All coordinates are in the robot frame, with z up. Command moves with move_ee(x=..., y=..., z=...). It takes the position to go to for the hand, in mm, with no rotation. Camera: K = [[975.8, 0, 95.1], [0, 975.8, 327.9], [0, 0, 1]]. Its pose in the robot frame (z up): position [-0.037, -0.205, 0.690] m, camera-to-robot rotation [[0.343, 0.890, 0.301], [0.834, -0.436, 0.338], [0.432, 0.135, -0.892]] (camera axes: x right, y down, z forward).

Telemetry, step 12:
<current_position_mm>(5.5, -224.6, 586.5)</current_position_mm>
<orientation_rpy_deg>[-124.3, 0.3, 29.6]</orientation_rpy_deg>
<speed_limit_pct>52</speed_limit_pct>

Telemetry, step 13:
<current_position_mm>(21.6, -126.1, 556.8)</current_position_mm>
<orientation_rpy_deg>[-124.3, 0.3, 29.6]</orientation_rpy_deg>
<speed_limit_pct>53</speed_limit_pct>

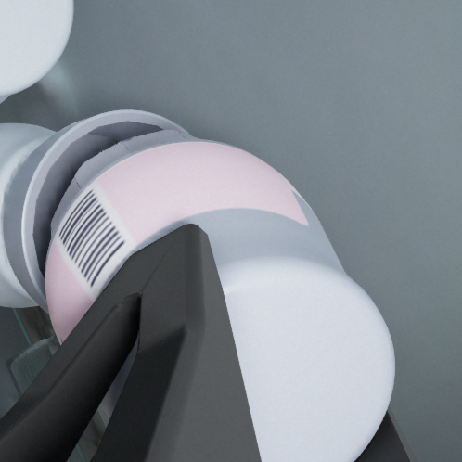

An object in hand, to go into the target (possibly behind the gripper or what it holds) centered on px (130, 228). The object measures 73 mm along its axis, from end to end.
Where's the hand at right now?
(21.6, -126.1, 556.8)
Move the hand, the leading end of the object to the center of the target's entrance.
move_ee(x=21.3, y=-126.2, z=546.0)
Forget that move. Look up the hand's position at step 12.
(5.5, -224.6, 586.5)
